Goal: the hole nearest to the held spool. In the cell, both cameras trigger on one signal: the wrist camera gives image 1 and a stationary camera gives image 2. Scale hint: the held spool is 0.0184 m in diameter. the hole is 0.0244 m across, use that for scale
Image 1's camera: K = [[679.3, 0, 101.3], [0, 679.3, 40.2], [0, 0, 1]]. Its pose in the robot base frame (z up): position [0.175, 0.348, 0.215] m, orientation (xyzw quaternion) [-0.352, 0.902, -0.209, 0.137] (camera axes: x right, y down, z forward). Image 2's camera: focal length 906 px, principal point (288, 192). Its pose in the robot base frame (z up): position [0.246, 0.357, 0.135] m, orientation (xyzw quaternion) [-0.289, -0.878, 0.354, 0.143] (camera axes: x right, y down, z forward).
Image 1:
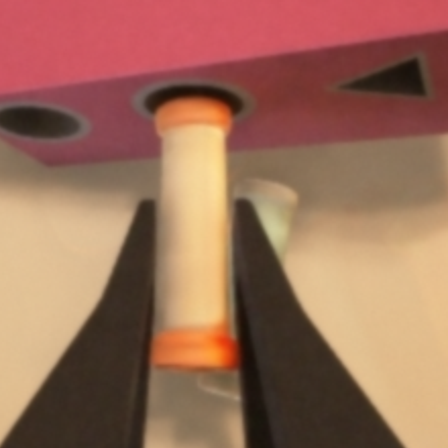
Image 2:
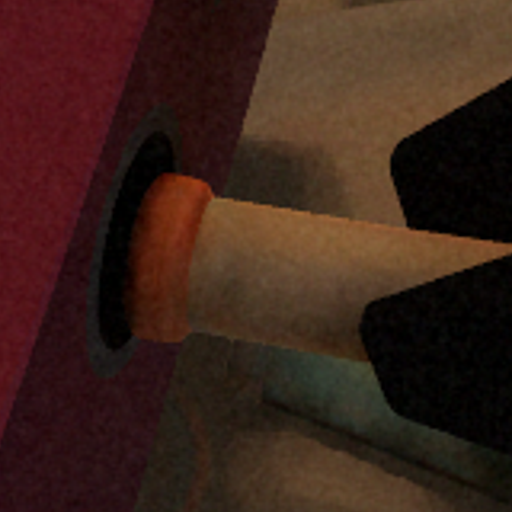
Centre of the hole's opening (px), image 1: (193, 104)
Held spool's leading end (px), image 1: (192, 110)
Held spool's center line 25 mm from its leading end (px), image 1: (193, 210)
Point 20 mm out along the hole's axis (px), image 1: (191, 184)
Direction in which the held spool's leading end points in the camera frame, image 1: [0.06, -0.86, 0.50]
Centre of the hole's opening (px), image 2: (140, 240)
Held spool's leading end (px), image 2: (146, 253)
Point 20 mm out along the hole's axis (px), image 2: (318, 277)
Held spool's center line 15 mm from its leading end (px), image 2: (278, 275)
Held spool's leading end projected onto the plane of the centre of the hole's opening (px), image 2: (141, 252)
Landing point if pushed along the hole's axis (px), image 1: (192, 108)
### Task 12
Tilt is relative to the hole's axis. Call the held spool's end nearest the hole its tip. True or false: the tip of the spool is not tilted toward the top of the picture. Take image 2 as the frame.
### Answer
True
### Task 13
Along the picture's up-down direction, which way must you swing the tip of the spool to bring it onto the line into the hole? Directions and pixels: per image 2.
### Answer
Upward
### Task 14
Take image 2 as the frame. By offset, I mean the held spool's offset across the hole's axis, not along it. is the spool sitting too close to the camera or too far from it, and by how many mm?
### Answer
too far from the camera, 1.6 mm
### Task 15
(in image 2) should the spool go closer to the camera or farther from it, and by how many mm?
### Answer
closer to the camera, 1.6 mm
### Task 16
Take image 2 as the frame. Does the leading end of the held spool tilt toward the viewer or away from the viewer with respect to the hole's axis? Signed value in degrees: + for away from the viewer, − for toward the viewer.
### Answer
1
